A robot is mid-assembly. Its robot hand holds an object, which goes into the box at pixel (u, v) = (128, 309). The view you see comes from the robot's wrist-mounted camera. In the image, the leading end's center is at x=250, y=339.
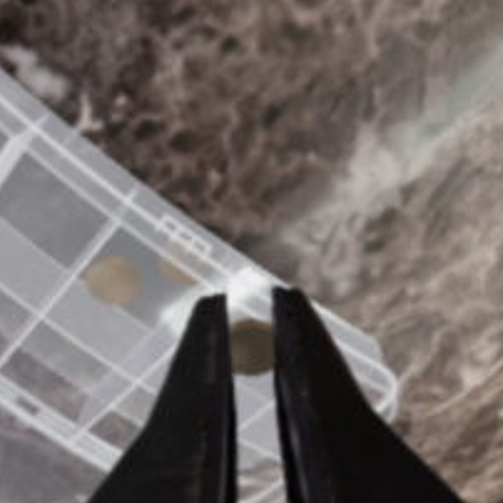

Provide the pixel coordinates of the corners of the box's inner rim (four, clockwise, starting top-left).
x=119, y=224, x=223, y=296, x=137, y=380, x=42, y=316
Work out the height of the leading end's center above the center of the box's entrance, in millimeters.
3
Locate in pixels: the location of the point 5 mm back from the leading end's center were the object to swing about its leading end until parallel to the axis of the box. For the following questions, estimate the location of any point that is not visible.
x=249, y=355
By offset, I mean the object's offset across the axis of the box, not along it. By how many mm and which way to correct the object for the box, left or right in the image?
24 mm left
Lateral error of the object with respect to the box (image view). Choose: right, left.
Right
